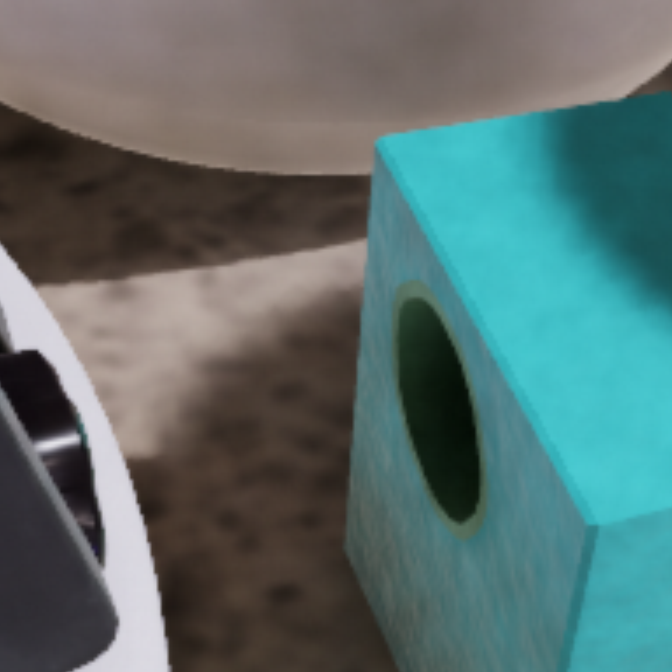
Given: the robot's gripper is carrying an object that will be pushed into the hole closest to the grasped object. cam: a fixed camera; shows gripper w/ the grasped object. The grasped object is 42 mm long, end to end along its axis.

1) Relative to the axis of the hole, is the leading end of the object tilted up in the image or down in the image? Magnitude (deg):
Down, 2.7 degrees
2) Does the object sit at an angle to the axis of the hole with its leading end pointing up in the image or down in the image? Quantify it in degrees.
Down, 2.7 degrees
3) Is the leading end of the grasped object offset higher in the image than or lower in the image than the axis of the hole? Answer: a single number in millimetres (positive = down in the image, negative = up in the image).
-1
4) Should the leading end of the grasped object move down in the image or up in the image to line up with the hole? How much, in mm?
Down, 1 mm
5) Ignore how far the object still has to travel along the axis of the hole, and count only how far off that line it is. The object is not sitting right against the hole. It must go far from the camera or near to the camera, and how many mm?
Far from the camera, by 14 mm.
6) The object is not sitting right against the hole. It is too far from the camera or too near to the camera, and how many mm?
Too near to the camera, by 14 mm.
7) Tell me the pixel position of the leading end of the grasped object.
(79, 476)
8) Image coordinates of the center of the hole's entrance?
(436, 410)
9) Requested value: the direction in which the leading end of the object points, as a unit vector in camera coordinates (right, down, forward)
[0.89, -0.16, 0.43]
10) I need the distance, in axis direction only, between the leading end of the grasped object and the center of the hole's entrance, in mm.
28 mm
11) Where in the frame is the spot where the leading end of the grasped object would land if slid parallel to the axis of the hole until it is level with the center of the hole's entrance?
(493, 386)
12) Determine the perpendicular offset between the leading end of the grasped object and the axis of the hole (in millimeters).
14 mm
